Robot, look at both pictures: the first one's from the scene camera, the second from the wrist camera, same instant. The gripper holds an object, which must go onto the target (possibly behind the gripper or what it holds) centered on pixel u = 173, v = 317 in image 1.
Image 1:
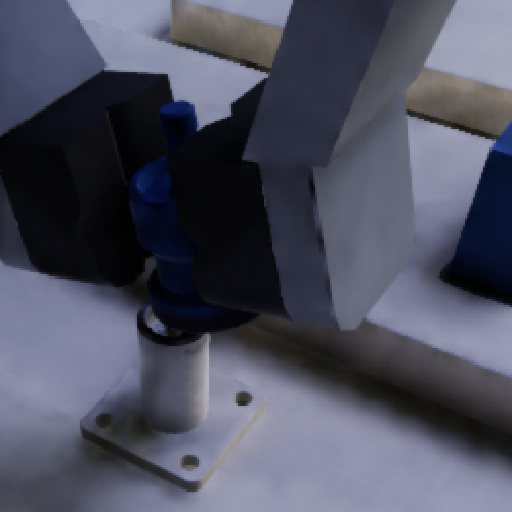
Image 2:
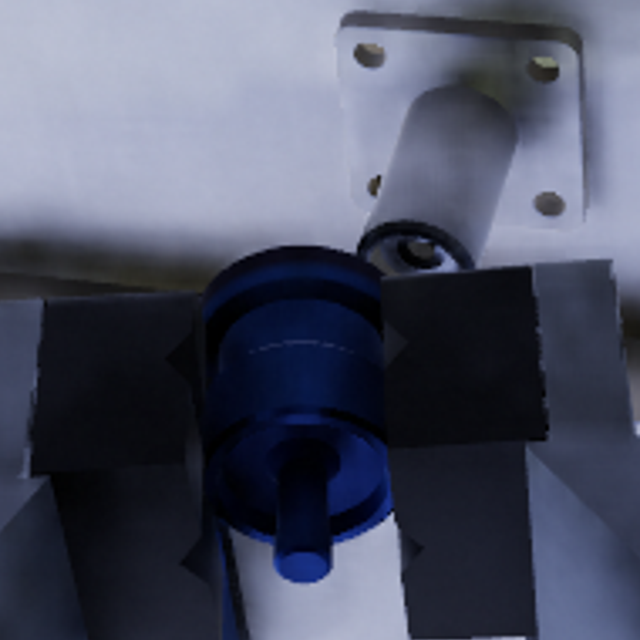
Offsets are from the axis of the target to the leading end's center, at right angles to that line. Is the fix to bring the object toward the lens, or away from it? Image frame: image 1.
Away from the lens, 4 mm.

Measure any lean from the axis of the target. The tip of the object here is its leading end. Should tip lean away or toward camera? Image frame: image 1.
away

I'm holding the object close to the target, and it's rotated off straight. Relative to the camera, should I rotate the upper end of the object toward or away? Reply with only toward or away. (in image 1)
toward

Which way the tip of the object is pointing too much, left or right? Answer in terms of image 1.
It points too much to the right.

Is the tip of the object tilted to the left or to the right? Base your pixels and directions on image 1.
The tip is tilted to the right.

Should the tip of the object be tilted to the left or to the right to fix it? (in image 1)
The tip should be tilted to the left.

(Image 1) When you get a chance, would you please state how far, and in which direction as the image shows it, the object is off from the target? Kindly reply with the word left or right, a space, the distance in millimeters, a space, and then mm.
right 5 mm
